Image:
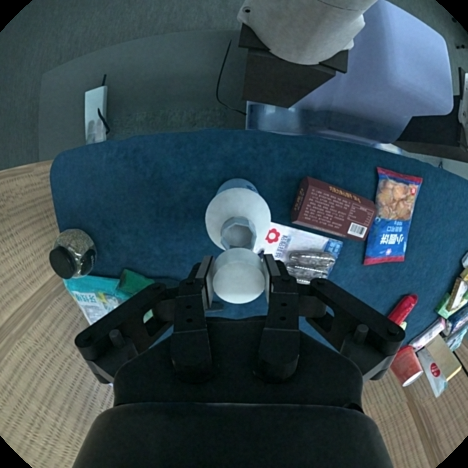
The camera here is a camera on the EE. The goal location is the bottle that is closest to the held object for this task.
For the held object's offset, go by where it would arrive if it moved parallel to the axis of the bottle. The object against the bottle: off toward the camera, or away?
away
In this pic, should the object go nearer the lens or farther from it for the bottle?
Nearer
